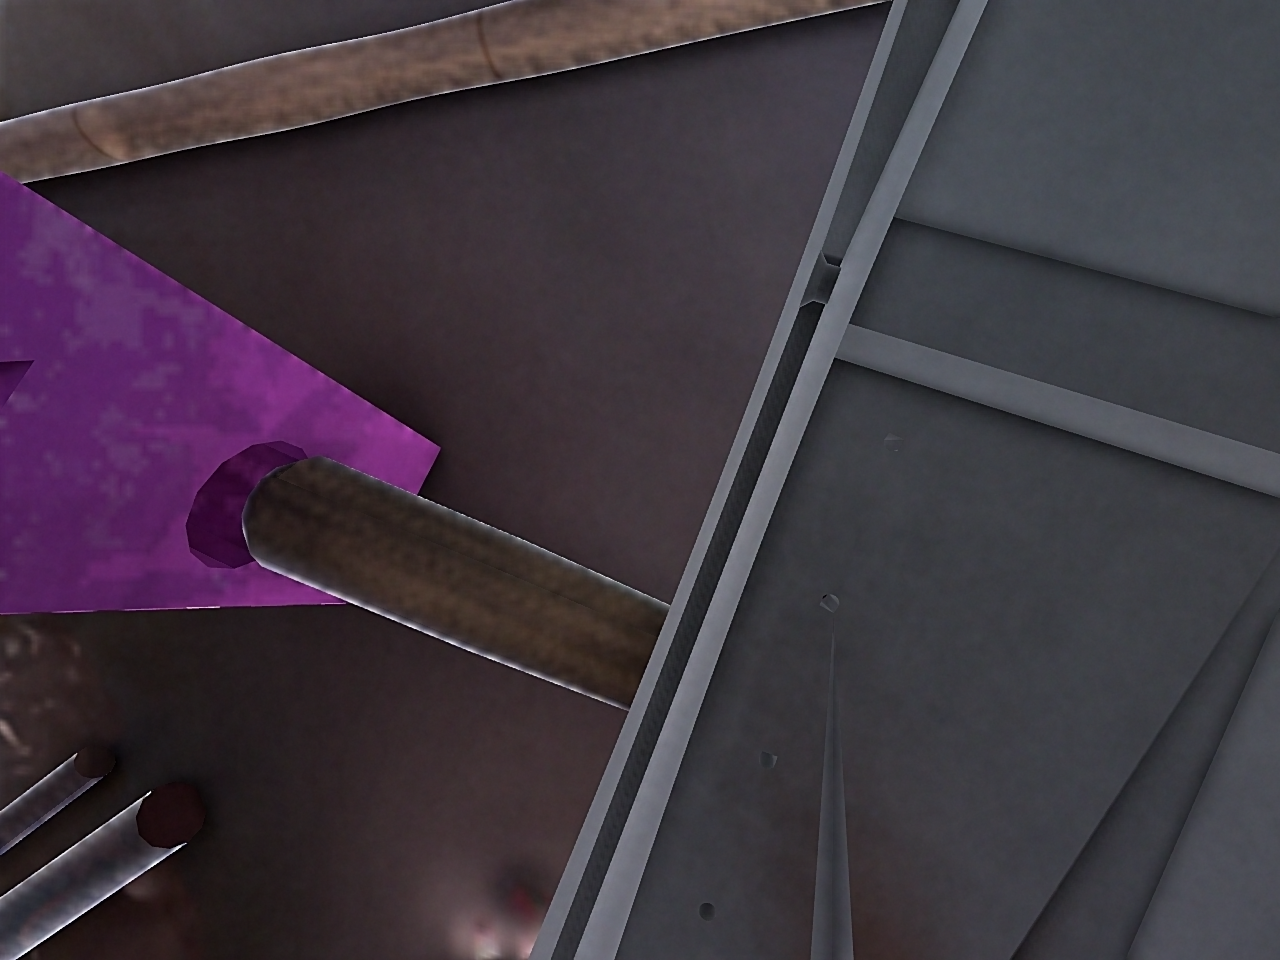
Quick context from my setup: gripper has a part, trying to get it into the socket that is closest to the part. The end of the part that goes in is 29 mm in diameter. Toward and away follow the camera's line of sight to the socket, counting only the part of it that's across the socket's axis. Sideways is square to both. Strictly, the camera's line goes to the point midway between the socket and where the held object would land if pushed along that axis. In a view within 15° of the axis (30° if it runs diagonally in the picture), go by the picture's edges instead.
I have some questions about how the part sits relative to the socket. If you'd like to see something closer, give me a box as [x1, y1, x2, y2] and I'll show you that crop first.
[0, 160, 710, 870]
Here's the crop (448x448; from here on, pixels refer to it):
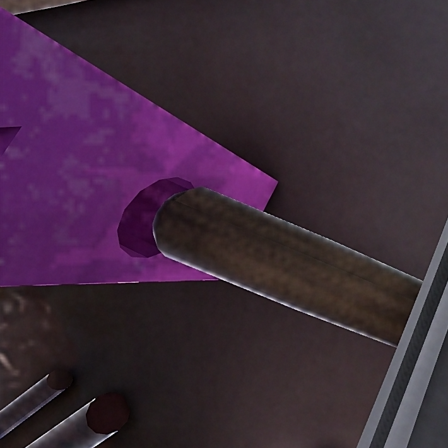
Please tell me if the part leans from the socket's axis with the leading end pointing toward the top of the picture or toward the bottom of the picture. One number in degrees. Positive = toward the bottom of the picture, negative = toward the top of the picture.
2
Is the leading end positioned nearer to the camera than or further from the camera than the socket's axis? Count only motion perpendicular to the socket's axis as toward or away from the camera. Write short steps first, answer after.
Leading end at [175, 215], socket at [162, 217]
Gap along the axis ≈ 2.7 mm
Pushed straight in, it lands at [169, 213]
Its miss has a component of 2.9 px further from the camera
Scale that way ≈ 1.93 px/mm
Offset = 2.9 / 1.93 = 1.5 mm
Answer: Further
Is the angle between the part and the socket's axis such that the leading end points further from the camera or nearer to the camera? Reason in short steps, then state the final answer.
If it were straight, the part would be seen about 52° from end-on
It's seen about 57° from end-on
Its rear end leans 57 - 52 = 5° further from the camera, so its leading end points nearer to the camera
Answer: Nearer
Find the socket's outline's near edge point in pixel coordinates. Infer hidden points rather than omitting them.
[129, 202]
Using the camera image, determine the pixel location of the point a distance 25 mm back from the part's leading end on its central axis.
[234, 240]
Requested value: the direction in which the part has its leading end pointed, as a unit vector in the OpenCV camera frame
[-0.93, -0.37, 0.05]
